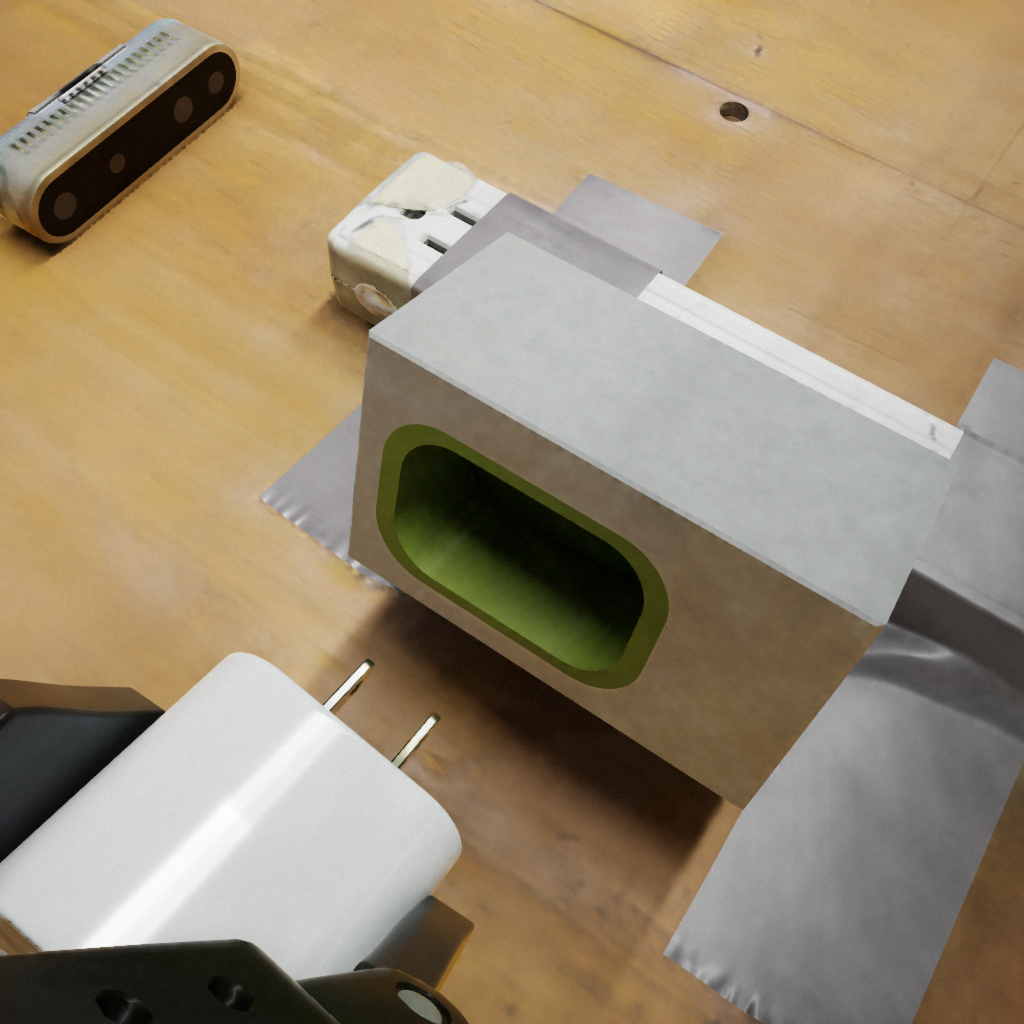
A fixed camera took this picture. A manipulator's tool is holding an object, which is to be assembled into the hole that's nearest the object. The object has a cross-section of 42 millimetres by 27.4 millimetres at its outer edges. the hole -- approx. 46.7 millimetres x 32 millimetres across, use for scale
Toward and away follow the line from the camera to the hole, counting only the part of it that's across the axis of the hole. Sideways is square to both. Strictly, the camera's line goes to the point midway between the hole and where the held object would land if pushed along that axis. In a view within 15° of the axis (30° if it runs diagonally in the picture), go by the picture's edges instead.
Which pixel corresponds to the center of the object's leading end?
(402, 692)

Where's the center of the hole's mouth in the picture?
(510, 561)

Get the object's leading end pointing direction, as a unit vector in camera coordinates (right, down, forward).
[0.52, -0.55, 0.65]

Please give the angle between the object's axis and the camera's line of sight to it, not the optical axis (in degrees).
61 degrees

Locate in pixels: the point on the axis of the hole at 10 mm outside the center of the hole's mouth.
(477, 598)

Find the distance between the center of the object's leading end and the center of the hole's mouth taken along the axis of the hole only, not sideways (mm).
28.5 mm

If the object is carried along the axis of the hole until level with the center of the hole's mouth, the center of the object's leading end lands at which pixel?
(503, 579)

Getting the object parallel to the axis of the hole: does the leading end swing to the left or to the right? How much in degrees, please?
0 degrees

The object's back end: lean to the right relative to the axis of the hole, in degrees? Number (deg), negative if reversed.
0

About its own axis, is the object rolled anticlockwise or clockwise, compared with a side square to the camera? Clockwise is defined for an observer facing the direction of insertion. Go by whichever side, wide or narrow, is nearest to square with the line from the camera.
Anticlockwise

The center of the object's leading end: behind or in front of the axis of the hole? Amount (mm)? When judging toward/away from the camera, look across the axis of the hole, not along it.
Behind, 5.1 mm

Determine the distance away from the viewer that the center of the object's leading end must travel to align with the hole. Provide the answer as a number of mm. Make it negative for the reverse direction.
-5.1

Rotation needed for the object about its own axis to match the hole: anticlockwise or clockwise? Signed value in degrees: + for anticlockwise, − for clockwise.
11

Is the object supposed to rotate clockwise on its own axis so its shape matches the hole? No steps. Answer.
No

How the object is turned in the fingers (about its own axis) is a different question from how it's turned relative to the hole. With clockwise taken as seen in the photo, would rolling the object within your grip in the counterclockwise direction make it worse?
No

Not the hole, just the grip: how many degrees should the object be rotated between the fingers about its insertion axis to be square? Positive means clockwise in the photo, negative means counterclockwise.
-10°

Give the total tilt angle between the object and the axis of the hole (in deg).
0 degrees
